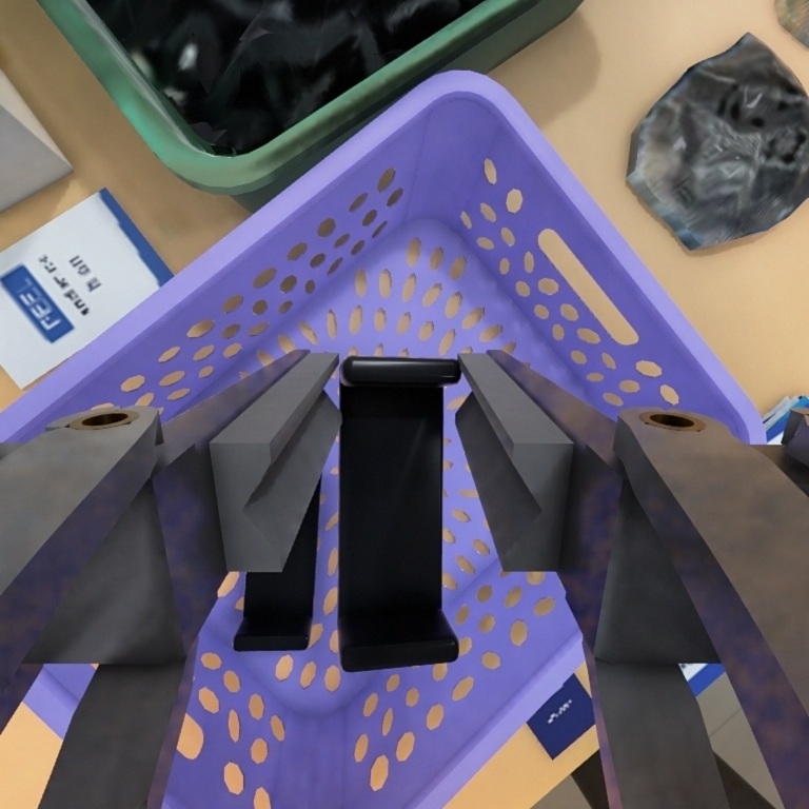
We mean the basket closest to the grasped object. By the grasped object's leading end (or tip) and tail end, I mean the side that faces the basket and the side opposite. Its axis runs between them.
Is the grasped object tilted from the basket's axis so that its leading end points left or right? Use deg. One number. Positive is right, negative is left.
-2

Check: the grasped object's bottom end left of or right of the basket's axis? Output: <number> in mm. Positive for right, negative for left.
-0.3

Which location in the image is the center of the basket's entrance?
(386, 485)

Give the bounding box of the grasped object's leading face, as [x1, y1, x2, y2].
[336, 362, 441, 630]

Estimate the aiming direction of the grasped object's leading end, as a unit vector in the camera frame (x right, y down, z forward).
[-0.18, 0.00, 0.98]

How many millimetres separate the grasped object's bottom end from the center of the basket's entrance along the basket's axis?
Hard to tell when looking along the axis: about 2 to 17 mm. A look from the side would help.

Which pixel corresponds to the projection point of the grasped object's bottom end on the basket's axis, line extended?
(391, 493)

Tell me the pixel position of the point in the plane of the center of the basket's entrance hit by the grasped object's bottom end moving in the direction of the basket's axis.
(385, 486)

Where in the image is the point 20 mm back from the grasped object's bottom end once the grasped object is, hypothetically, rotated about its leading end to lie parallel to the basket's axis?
(398, 510)

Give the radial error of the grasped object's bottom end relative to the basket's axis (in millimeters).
0.5 mm
